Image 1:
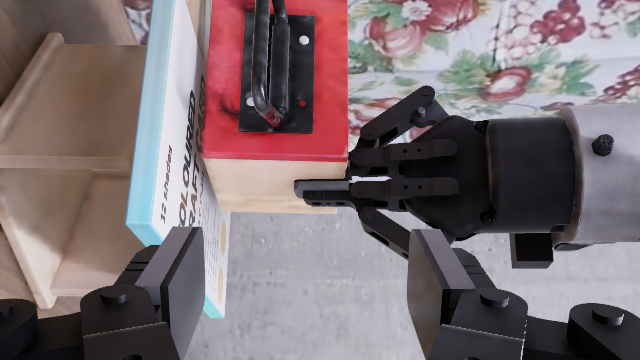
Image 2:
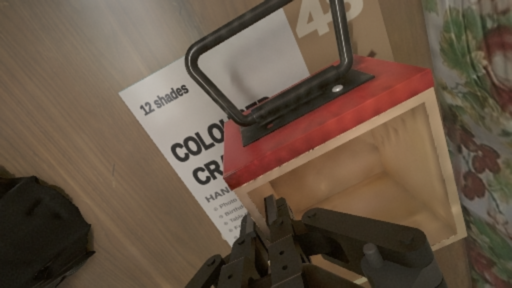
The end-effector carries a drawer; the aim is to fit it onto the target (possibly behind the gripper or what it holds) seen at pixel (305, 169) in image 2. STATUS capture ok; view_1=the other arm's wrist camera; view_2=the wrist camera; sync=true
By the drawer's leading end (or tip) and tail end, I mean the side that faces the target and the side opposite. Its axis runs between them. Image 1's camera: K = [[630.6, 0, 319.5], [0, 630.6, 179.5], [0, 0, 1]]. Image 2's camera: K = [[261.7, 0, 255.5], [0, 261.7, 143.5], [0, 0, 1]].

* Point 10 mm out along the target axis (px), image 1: (223, 142)
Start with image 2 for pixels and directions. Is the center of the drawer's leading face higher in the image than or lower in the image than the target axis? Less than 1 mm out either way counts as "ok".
Higher
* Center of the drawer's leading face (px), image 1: (217, 111)
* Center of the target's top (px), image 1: (209, 142)
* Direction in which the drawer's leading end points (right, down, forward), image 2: [-0.10, -0.40, 0.91]
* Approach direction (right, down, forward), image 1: [-1.00, -0.01, -0.02]
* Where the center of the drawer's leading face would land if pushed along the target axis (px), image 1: (207, 111)
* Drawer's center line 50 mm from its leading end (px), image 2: (334, 175)
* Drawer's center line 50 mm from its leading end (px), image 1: (286, 113)
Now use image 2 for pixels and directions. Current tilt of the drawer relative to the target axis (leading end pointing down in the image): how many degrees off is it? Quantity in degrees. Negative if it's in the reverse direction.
-1
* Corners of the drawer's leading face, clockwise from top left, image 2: (223, 122), (350, 53), (391, 169), (285, 220)
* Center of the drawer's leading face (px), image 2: (313, 147)
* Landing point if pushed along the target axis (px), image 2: (311, 144)
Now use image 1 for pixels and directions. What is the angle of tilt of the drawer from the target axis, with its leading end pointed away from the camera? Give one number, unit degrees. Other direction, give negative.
-1
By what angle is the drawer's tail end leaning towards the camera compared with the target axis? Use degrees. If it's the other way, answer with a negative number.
-1
